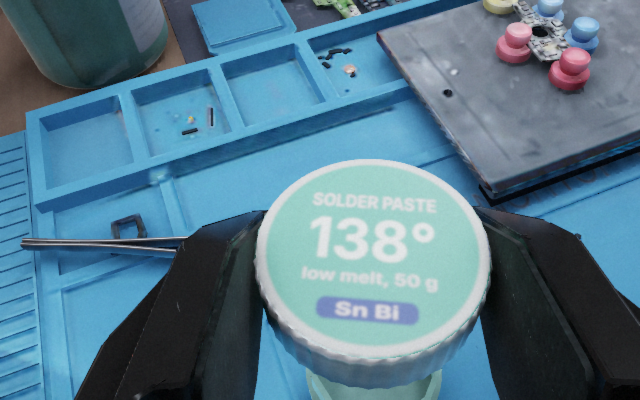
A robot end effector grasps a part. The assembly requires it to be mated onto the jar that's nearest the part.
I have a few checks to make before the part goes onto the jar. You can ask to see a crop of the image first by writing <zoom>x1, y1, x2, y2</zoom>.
<zoom>190, 30, 560, 400</zoom>
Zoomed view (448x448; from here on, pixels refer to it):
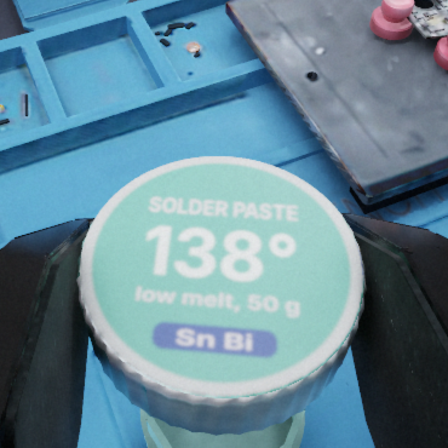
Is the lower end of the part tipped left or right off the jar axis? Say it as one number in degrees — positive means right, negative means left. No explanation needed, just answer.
0
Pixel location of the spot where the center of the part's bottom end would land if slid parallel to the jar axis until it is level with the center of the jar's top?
(210, 400)
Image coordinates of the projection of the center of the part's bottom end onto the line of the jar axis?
(233, 296)
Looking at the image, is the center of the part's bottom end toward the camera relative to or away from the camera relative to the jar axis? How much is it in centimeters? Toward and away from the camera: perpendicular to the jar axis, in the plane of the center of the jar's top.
toward, 0.17 cm
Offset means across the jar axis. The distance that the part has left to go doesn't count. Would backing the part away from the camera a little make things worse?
No
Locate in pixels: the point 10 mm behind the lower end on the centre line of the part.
(219, 268)
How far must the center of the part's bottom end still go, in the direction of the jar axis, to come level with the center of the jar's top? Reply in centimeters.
4.21 cm
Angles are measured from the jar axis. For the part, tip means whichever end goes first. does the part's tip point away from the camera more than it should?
no
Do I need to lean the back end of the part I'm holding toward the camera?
Yes.
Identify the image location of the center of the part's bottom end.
(216, 305)
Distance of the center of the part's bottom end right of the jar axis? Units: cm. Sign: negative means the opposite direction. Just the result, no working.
-0.23
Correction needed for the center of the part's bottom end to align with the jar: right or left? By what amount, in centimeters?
right, 0.23 cm
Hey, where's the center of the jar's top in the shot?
(223, 393)
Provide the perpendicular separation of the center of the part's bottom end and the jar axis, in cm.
0.29 cm
